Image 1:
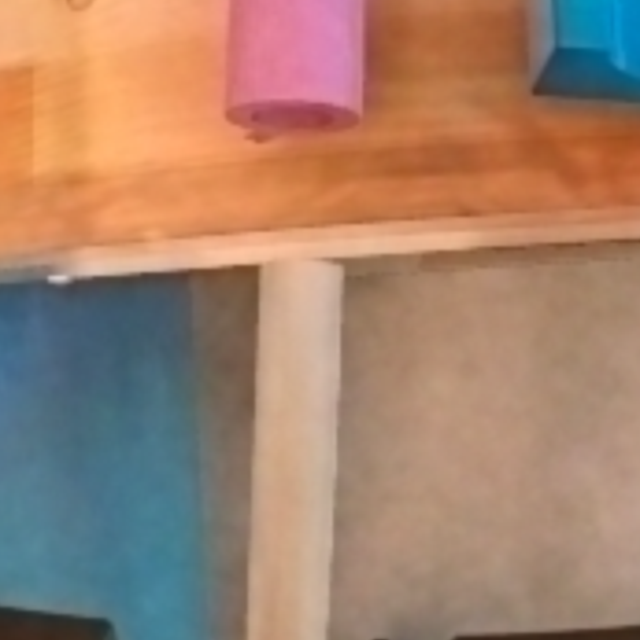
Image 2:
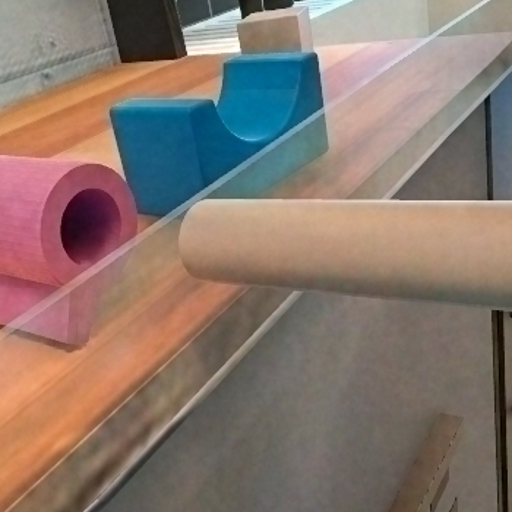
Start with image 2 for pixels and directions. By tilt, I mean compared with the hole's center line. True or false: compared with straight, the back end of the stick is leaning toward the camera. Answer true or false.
true
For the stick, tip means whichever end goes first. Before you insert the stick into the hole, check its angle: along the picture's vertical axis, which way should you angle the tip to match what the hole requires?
Up
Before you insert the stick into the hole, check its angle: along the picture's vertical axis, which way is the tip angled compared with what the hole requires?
Down
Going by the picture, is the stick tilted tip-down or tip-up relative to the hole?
tip-down
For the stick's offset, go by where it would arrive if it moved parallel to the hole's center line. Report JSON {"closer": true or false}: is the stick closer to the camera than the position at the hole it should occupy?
{"closer": false}
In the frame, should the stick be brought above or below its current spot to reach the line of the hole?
Below
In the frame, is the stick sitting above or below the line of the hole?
Above
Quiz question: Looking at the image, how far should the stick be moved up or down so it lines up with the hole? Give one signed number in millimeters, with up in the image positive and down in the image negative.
-0.7 mm
